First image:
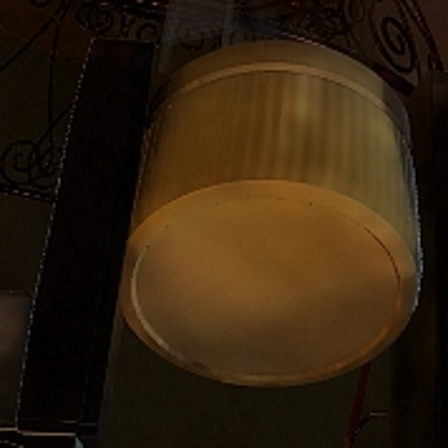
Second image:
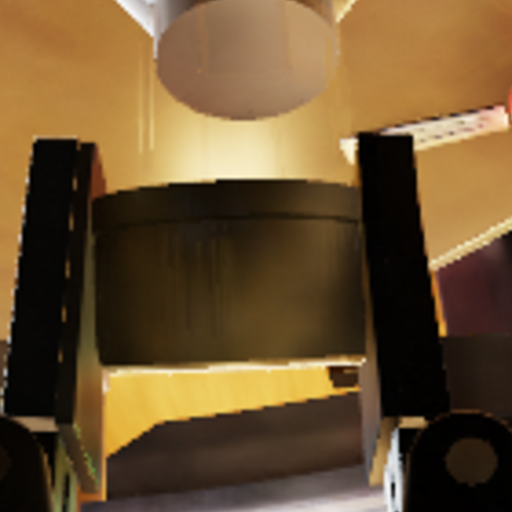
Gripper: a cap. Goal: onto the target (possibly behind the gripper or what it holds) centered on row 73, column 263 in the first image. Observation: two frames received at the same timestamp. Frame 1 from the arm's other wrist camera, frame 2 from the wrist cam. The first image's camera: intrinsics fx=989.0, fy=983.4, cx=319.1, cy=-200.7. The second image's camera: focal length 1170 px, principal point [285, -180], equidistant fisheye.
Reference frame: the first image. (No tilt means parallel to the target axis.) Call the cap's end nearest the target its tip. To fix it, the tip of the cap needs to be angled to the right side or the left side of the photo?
It needs to be angled to the right side.
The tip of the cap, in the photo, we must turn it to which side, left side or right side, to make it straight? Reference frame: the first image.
right
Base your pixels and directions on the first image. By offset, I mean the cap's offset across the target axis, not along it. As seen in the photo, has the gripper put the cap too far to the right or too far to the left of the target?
It has put it too far to the right.
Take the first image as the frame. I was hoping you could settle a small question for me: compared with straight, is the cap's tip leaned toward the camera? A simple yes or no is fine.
No
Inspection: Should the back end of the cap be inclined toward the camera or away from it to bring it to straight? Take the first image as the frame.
The back end should be inclined 27° away from the camera.
